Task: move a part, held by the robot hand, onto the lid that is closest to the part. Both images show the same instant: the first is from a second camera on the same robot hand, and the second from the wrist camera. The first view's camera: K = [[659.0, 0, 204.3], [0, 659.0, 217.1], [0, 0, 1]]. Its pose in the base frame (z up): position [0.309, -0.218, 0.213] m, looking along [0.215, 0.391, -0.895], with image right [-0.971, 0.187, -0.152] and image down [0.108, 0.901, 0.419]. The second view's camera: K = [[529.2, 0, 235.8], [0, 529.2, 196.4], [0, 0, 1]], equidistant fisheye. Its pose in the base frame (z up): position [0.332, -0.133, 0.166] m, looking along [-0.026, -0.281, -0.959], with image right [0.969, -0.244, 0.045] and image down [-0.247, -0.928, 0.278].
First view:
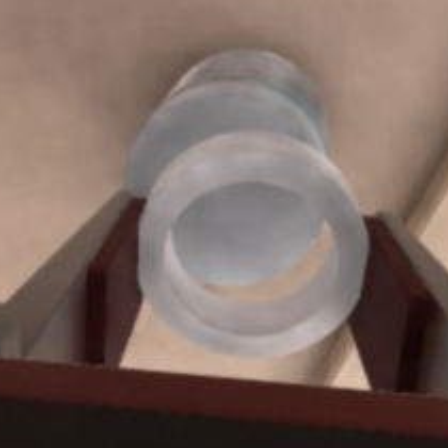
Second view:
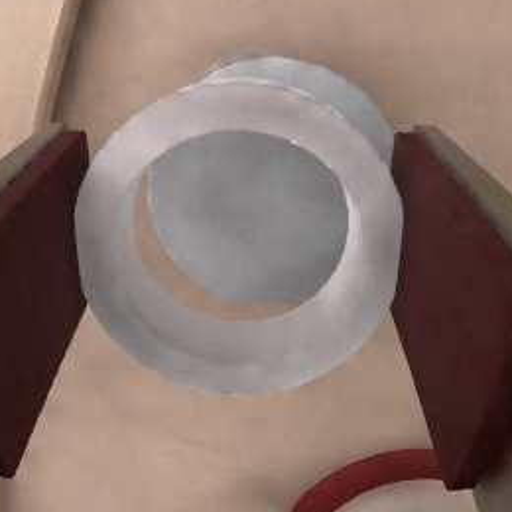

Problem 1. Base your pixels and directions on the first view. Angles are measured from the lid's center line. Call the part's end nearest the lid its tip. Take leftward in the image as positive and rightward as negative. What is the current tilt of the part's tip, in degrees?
4°
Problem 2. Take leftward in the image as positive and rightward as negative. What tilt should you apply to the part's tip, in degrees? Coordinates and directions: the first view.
-4°
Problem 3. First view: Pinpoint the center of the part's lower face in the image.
[250, 233]
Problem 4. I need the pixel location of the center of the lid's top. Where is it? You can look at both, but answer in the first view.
[223, 197]
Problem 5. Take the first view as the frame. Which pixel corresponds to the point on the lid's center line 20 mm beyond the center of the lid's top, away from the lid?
[211, 235]
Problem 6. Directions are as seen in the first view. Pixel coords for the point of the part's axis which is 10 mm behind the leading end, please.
[250, 256]
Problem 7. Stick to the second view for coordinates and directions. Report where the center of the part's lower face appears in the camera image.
[240, 225]
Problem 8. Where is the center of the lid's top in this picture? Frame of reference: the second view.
[278, 191]
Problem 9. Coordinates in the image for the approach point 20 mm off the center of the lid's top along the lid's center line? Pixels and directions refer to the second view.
[294, 227]
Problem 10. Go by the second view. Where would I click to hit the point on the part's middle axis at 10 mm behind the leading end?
[238, 249]
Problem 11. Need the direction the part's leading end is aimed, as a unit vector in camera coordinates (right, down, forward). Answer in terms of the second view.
[0.03, -0.28, 0.96]
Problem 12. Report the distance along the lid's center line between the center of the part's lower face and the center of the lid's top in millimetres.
17.6 mm
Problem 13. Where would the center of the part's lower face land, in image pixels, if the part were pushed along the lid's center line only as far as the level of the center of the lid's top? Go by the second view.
[235, 194]
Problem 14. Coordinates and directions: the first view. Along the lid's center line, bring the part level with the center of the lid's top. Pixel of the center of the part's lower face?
[257, 200]
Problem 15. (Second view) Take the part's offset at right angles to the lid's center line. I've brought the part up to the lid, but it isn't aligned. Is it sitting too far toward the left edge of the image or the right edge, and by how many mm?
The left edge, 7.8 mm
